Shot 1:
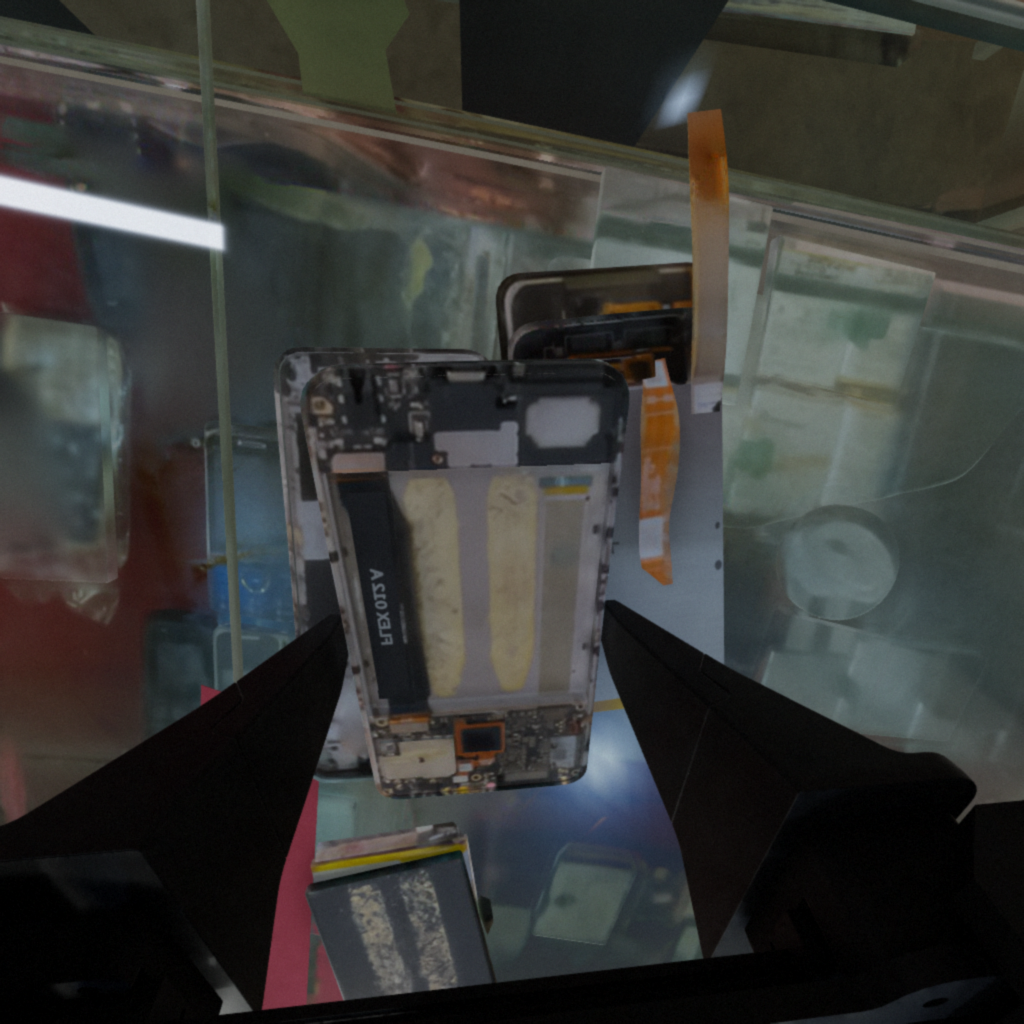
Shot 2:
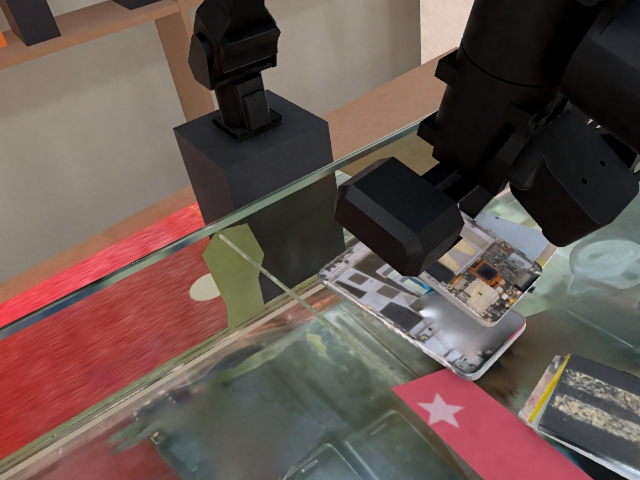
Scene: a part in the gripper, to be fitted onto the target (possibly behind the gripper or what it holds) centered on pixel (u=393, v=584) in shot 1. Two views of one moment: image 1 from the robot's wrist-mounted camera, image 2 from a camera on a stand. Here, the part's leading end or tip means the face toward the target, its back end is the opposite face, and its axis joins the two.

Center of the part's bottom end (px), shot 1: (476, 617)
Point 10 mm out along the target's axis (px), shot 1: (388, 596)
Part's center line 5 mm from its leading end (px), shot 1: (477, 630)
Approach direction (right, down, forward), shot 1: [-0.08, -0.22, 0.97]
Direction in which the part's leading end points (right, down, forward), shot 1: [-0.10, -0.48, 0.87]
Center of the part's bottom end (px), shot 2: (435, 242)
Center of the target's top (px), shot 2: (413, 294)
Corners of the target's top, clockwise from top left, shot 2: (311, 273), (370, 231), (533, 318), (473, 380)
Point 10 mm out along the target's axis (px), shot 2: (413, 284)
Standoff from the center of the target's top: 31 mm
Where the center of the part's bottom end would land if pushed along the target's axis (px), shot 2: (435, 273)
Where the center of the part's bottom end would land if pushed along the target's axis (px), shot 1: (475, 578)

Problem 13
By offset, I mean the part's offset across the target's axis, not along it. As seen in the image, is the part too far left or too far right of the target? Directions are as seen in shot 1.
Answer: Too far right

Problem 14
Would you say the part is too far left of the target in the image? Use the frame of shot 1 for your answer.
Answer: No

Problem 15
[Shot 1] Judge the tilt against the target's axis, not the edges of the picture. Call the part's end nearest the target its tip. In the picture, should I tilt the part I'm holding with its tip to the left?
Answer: No

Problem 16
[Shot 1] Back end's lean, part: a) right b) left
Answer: a

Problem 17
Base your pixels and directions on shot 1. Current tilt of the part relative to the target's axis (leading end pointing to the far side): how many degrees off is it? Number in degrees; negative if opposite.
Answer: -15.4

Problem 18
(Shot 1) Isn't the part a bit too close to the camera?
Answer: Yes

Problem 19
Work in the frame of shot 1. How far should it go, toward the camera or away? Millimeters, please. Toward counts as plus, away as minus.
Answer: -7 mm
